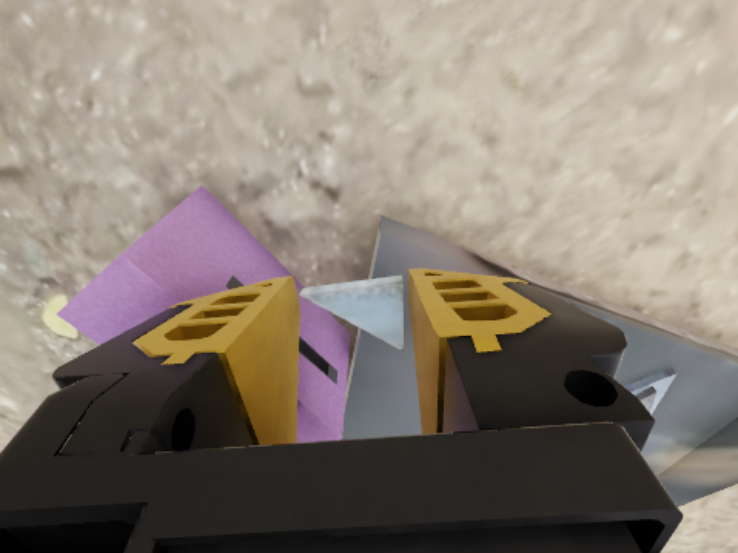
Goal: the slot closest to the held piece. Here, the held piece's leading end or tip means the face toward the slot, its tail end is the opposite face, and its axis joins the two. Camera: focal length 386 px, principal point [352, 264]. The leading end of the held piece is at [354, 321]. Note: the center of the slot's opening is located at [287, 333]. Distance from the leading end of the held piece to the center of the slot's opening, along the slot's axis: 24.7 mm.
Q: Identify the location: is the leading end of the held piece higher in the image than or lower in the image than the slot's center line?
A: Lower

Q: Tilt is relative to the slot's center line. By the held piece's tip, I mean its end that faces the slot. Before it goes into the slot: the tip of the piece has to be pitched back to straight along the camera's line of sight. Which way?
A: Toward the lens

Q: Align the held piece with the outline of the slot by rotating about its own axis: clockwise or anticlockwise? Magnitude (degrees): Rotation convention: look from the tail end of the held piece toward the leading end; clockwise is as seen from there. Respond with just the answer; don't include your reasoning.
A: Clockwise, 7°
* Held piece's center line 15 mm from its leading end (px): [383, 295]
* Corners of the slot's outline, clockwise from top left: [243, 285], [329, 364], [327, 376], [237, 295]
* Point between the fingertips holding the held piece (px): [352, 293]
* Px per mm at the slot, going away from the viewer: 1.6
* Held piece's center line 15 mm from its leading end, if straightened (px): [390, 299]
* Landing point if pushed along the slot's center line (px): [300, 354]
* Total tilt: 14°
